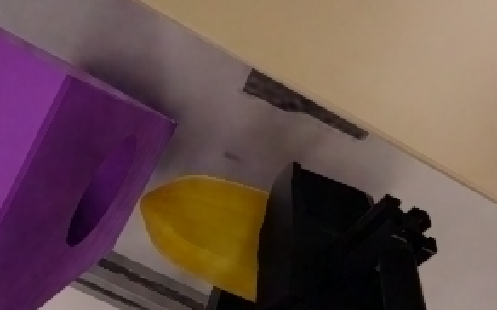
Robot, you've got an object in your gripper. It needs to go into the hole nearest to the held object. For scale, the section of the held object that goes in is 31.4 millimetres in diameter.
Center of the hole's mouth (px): (104, 190)
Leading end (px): (140, 200)
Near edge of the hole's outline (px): (89, 183)
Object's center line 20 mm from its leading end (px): (208, 226)
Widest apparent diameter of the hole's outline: 128 px
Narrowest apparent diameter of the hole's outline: 29 px
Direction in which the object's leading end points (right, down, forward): [-0.88, -0.36, -0.32]
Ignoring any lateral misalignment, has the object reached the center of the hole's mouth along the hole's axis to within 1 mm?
No
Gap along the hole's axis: 10 mm
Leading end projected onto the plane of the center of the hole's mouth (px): (105, 182)
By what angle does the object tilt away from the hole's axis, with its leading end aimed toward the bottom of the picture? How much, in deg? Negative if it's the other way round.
7
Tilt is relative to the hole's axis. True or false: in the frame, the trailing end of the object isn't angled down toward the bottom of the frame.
True
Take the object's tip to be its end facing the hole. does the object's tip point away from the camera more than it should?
no
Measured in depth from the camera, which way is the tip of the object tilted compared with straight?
Toward the camera
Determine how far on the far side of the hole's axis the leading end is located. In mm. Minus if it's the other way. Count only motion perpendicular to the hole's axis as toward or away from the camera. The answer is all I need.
-3
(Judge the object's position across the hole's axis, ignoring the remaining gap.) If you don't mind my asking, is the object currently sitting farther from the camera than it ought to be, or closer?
closer
